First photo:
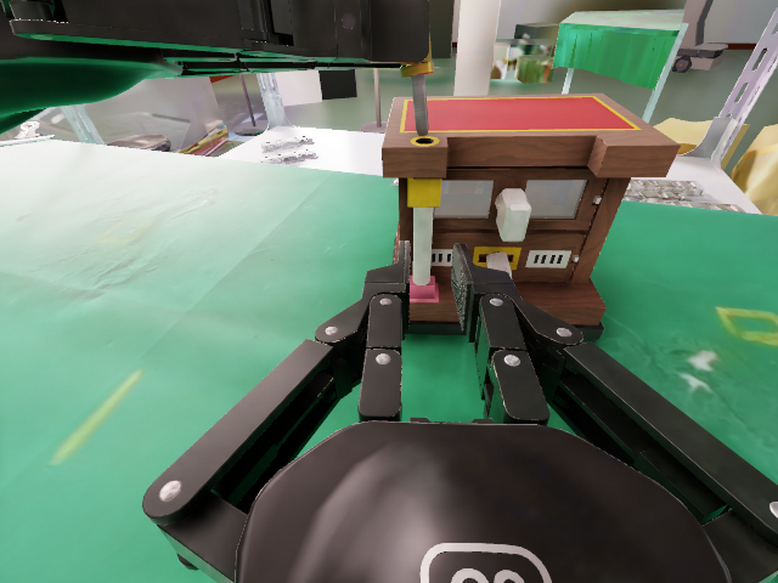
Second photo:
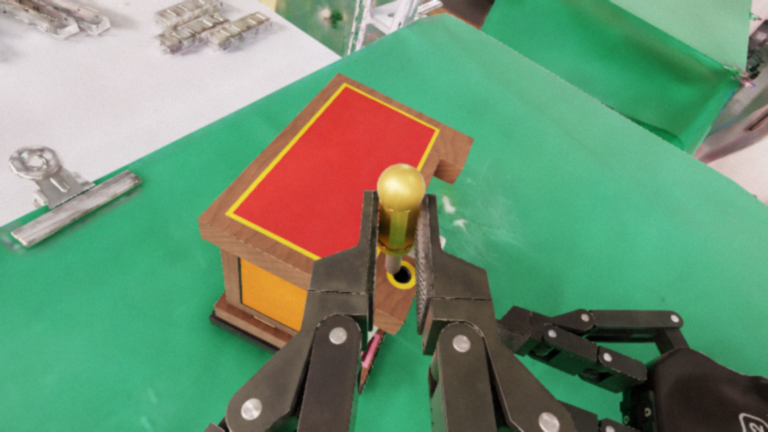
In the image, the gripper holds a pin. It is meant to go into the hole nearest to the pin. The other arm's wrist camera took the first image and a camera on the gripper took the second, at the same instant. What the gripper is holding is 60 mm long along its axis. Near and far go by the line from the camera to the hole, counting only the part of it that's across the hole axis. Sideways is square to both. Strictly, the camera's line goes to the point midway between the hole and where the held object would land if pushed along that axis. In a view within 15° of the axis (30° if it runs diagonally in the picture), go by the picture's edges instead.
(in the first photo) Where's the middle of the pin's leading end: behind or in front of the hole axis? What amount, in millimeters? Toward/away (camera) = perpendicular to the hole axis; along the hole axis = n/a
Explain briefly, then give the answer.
The first photo: bottom at (423, 135), hole at (424, 141)
The second photo: bottom at (392, 270), hole at (402, 274)
Let g be the gap along the axis, d the offset away from the first photo's camera, and s the offset to the right in the first photo
s ≈ -0.9 mm
In the first photo it looks 2.3 mm out along the axis: 0.95 g + 0.32 d = 2.3
In the second photo it looks -4.1 mm across the axis (right is positive): -0.99 d - 0.14 s = -4.1
Solving: g = 1.0 mm, d = 4.3 mm
Final answer: Behind, 4.3 mm
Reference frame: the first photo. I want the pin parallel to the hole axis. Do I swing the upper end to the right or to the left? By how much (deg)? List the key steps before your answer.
Bottom at (423, 135)
20 mm back along its center line: (418, 85)
If it were straight, that would be at (424, 86)
The difference has a component of 6.0 px to the left
At about 2.36 px/mm, that's 6.0 / 2.36 = 2.5 mm
Its upper end leans asin(2.5 / 20) = 7° that way, so its bottom points to the right
Final answer: Right, 7°
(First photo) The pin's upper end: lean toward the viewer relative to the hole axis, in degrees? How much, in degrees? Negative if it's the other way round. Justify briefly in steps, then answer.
If it were straight, the pin would be seen about 72° from end-on
It's seen about 84° from end-on
Its upper end leans 84 - 72 = 12° away from the viewer, so its bottom points toward the viewer
Final answer: -12
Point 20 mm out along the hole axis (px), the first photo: (426, 91)
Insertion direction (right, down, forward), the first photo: [0.03, 0.76, 0.65]
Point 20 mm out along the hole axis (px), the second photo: (418, 249)
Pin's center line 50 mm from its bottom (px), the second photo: (400, 194)
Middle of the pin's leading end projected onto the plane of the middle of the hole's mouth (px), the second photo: (391, 271)
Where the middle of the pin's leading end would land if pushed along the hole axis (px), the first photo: (422, 137)
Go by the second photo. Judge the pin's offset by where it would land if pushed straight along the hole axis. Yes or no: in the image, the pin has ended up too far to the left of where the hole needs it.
Yes
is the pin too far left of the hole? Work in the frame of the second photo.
yes
